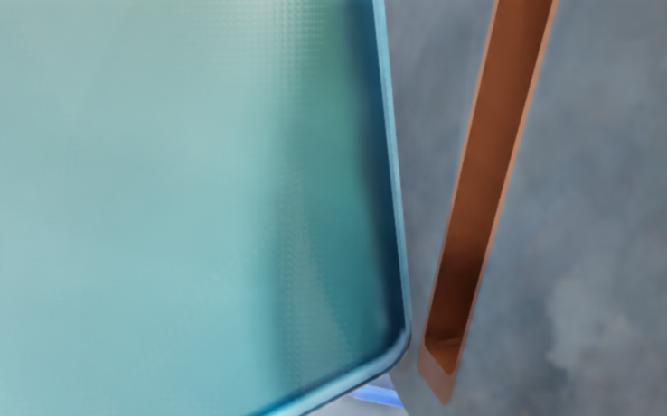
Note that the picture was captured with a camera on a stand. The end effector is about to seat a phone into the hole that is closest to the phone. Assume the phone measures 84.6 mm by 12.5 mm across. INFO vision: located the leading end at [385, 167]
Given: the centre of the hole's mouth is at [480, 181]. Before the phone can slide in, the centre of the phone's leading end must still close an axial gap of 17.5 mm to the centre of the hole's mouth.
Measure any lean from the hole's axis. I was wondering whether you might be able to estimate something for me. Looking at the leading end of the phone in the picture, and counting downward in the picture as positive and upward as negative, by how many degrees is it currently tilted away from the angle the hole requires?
-16.5°
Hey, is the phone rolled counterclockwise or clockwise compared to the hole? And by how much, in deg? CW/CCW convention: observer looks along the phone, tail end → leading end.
1.2° counterclockwise
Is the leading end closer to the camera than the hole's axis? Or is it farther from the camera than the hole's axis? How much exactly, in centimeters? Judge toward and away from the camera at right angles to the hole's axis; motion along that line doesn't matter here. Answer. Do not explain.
0.47 cm farther
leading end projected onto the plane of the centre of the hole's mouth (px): [466, 173]
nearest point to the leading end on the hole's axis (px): [396, 176]
